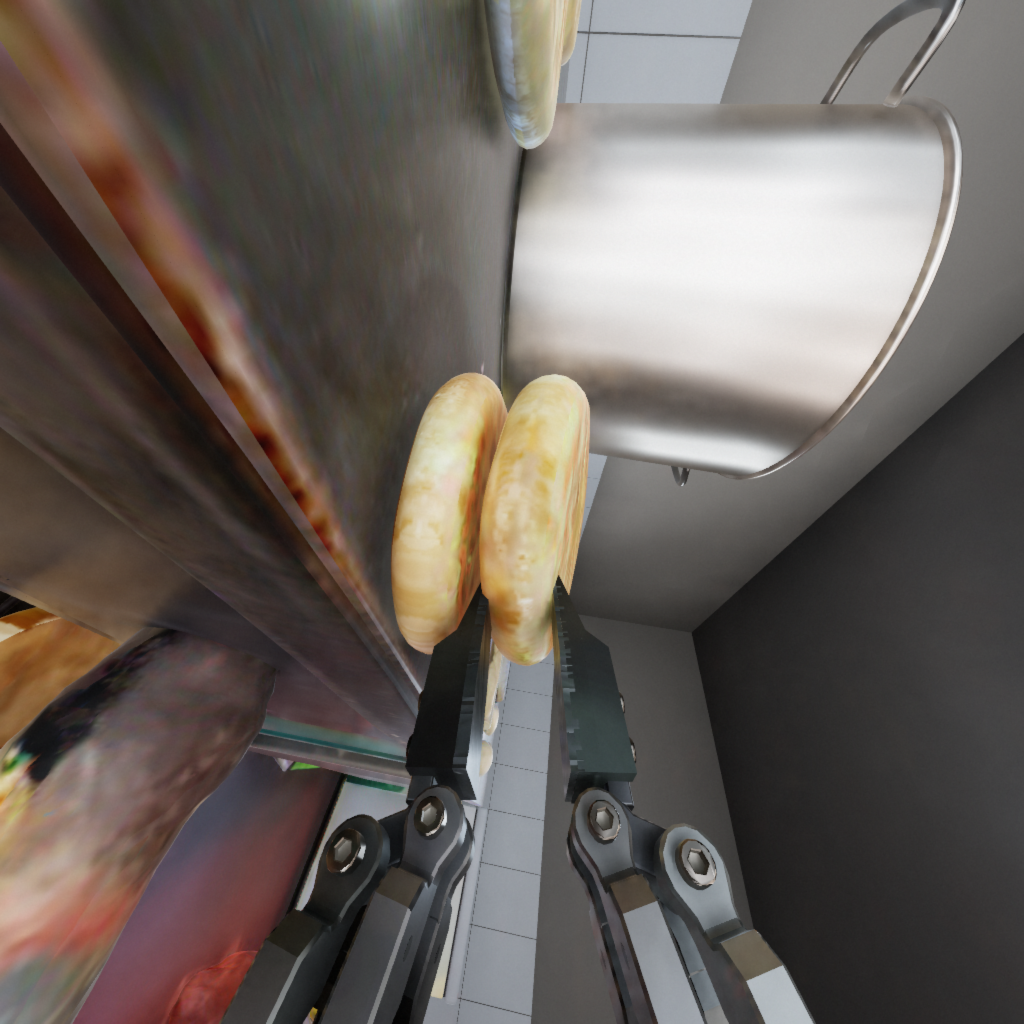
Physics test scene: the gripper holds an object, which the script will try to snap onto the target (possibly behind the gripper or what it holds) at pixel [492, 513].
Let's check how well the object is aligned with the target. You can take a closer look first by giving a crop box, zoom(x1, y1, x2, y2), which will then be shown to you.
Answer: zoom(390, 310, 870, 790)
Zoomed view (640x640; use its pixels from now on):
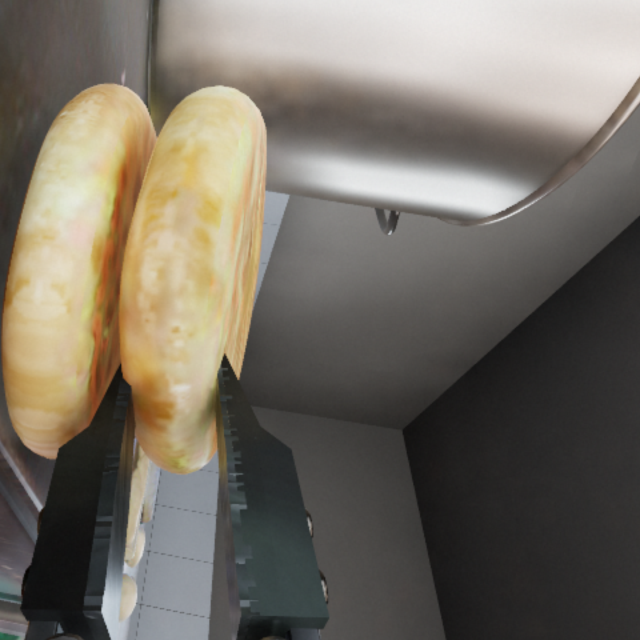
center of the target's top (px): (136, 271)
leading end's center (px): (175, 271)
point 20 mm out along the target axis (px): (194, 279)
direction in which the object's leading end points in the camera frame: [-0.96, -0.12, 0.27]
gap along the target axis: 13.1 mm
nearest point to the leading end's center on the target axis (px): (174, 276)
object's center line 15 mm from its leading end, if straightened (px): (219, 277)
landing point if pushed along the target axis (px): (137, 265)
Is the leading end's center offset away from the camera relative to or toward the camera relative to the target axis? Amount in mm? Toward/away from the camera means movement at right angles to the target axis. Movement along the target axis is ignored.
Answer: Can't tell exactly from this view: somewhere between 9.0 mm toward and 6.0 mm away. A closer look or another angle would help.
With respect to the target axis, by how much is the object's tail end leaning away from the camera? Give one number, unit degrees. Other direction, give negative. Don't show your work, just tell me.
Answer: -12
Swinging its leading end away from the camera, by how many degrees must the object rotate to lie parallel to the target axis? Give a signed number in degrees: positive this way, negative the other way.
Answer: -12
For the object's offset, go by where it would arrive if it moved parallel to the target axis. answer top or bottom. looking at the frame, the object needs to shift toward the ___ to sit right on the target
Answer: bottom
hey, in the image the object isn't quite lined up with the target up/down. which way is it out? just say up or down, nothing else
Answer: up
